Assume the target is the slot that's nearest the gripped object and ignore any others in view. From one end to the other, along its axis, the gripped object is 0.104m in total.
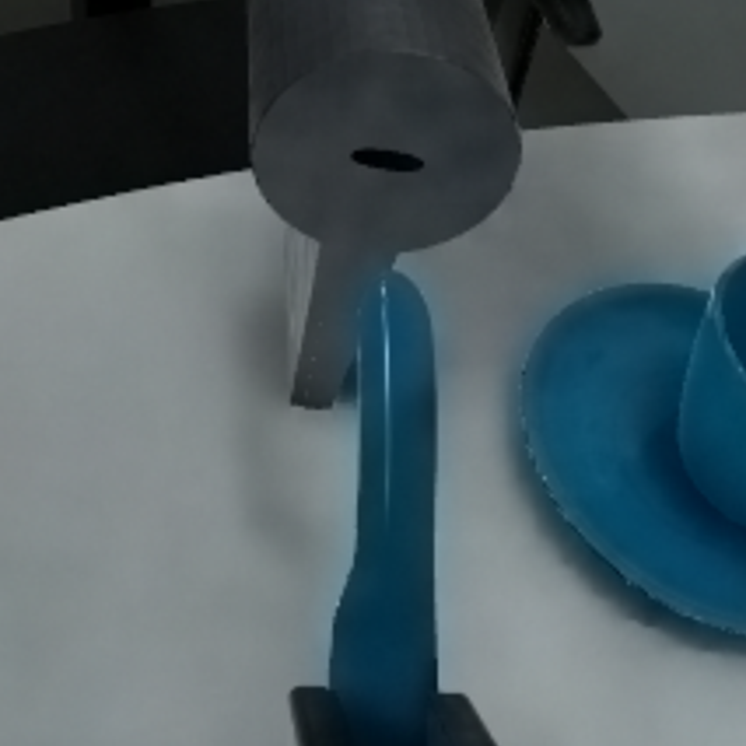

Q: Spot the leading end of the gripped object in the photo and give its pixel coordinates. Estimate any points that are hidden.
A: (393, 273)
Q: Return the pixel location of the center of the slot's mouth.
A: (387, 160)
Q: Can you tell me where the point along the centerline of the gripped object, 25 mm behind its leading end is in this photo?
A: (395, 428)
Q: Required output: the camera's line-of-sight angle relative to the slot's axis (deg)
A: 39.8
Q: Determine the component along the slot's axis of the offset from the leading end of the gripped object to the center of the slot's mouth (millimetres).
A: 34
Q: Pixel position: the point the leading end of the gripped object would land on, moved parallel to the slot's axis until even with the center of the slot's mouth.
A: (376, 138)
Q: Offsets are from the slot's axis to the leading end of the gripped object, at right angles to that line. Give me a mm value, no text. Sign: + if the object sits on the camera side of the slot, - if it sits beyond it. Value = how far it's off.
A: 5
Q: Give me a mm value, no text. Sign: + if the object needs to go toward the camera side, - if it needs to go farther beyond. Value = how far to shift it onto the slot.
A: -5
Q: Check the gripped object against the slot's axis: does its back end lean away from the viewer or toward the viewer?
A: away
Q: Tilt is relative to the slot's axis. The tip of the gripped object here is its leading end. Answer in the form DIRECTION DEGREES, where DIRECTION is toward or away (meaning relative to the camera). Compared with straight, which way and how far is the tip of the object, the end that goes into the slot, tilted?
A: toward 22.0
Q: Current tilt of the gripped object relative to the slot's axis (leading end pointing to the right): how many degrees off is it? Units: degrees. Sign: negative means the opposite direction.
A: 5.1
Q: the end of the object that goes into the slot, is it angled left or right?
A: right
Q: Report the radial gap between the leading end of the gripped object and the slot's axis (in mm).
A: 5
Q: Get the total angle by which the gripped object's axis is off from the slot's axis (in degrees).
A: 22.6
